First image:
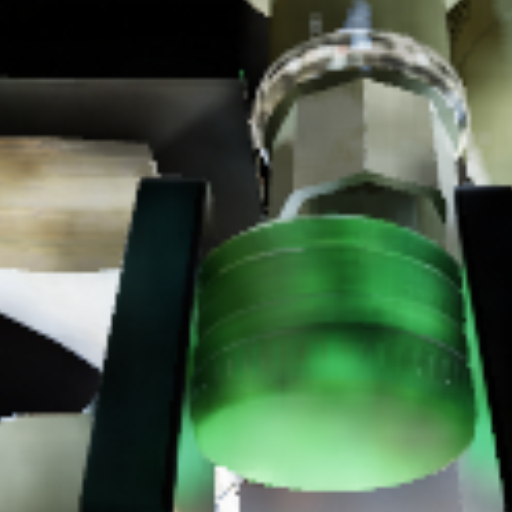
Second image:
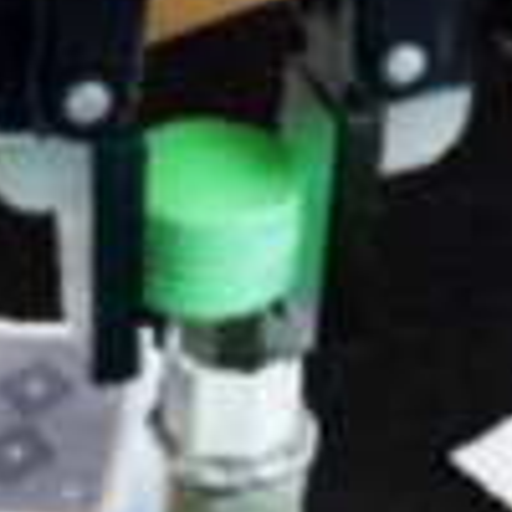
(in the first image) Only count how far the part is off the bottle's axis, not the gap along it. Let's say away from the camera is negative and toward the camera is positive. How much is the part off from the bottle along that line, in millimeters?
+4.7 mm
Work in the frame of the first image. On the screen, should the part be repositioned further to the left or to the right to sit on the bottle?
It should be repositioned further to the right.
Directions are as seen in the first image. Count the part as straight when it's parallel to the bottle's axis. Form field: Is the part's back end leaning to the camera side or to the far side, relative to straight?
The back end leans 5° to the far side.
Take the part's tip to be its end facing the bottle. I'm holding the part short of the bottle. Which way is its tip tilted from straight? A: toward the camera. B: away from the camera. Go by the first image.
A
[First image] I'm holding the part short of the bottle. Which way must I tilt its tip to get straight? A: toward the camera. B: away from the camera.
B
